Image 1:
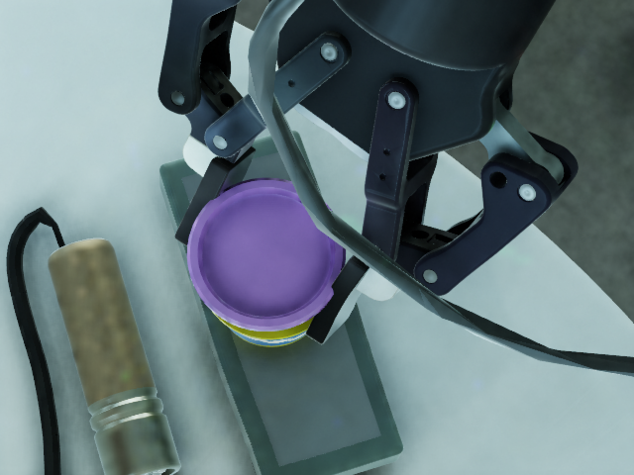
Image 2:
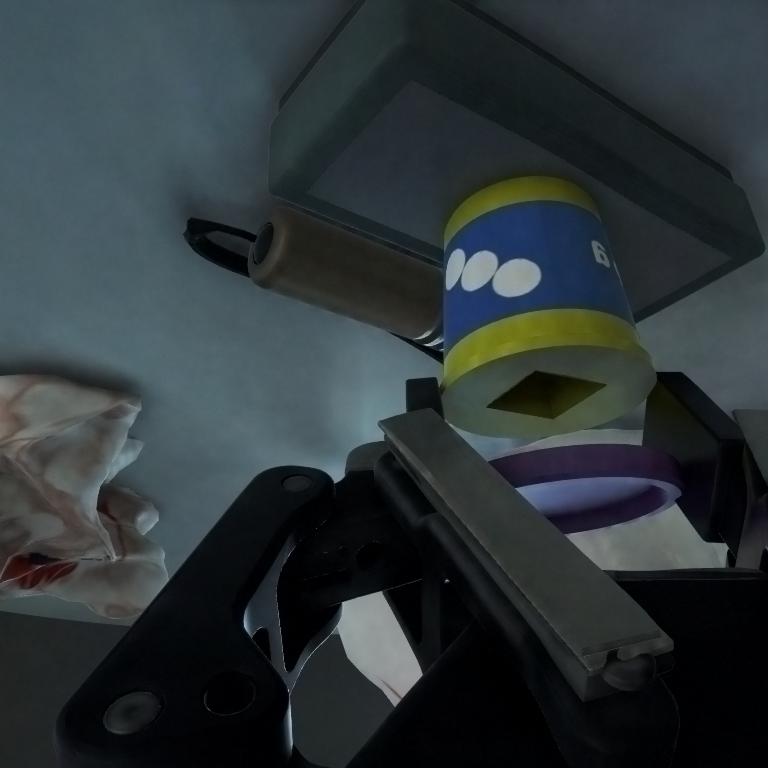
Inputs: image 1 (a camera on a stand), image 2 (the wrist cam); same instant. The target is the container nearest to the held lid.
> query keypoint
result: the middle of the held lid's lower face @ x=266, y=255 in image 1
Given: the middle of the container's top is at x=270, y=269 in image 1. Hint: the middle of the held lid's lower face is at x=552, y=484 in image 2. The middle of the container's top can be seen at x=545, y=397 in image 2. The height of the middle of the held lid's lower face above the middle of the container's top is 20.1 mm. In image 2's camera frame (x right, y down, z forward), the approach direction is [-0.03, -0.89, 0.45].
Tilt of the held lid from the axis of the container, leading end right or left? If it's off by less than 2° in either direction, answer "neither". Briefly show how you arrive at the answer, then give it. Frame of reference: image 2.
Leading end at x=552, y=484
10 mm back along its center line: x=560, y=531
If it were straight, that would be at x=559, y=530
The difference has a component of 1.1 px right
At about 4.93 px/mm, that's 1.1 / 4.93 = 0.2 mm
Its tail end leans asin(0.2 / 10) = 1° that way, so its leading end points left
Answer: neither
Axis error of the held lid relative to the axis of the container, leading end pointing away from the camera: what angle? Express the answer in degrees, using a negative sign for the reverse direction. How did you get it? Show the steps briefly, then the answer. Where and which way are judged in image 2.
If it were straight, the held lid would be seen about 72° from end-on
It's seen about 75° from end-on
Its tail end leans 75 - 72 = 3° farther from the camera, so its leading end points closer to the camera
Answer: -3
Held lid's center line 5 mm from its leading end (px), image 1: x=266, y=252
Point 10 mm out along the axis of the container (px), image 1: x=270, y=262
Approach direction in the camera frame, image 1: [-0.02, 0.24, 0.97]
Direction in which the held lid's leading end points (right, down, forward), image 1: [-0.02, 0.20, 0.98]
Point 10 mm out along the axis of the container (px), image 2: x=551, y=439
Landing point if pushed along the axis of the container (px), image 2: x=540, y=399
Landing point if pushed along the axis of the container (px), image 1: x=266, y=270
